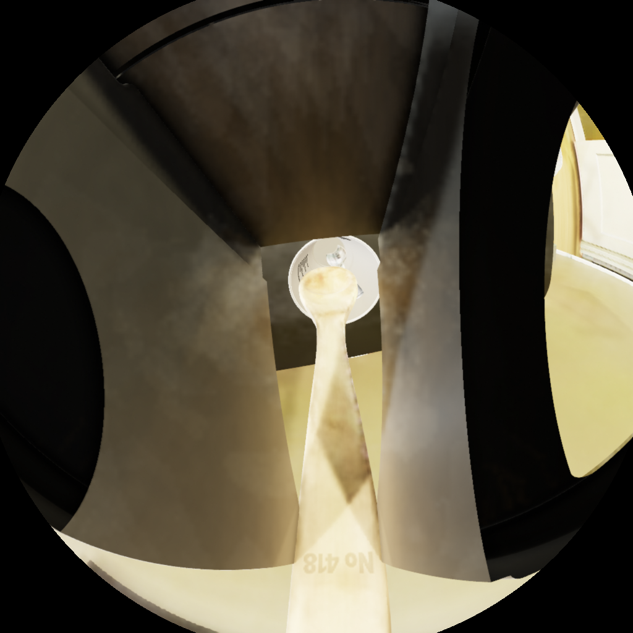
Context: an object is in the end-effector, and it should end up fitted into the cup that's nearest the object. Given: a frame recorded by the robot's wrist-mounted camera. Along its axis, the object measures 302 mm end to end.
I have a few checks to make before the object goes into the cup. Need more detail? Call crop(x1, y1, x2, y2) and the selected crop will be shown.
crop(250, 160, 440, 350)
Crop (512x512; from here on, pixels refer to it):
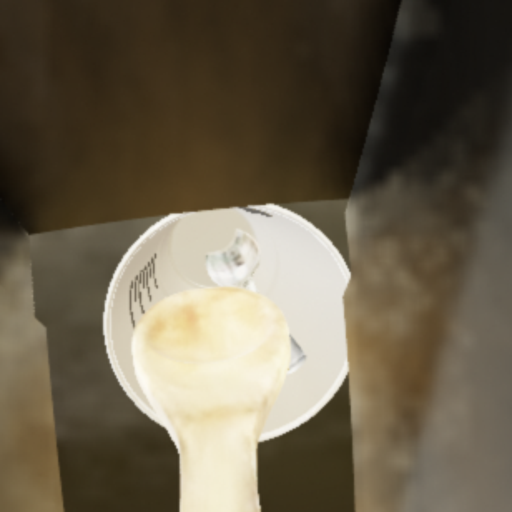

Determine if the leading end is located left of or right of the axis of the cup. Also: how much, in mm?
7.3 mm left

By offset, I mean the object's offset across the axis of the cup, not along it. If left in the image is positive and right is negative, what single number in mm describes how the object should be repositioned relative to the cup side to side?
-7.3 mm

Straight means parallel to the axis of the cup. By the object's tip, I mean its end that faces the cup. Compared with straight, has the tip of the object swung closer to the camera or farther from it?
closer

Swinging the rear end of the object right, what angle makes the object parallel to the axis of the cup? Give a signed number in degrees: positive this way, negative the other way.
1

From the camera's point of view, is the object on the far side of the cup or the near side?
The near side

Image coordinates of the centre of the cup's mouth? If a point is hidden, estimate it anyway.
[234, 329]

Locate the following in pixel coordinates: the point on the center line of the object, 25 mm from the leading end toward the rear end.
[207, 317]

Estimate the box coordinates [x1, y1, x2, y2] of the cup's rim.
[109, 206, 354, 440]

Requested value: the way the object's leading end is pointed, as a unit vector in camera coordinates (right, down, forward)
[0.02, -0.46, 0.89]

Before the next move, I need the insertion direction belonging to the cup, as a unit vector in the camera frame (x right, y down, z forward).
[0.01, -0.43, 0.90]

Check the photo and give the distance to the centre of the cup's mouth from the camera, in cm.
23.7 cm

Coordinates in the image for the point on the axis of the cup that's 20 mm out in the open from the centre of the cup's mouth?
[238, 347]

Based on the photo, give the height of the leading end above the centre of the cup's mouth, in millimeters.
9.0

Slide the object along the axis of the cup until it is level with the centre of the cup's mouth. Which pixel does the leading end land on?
[205, 289]
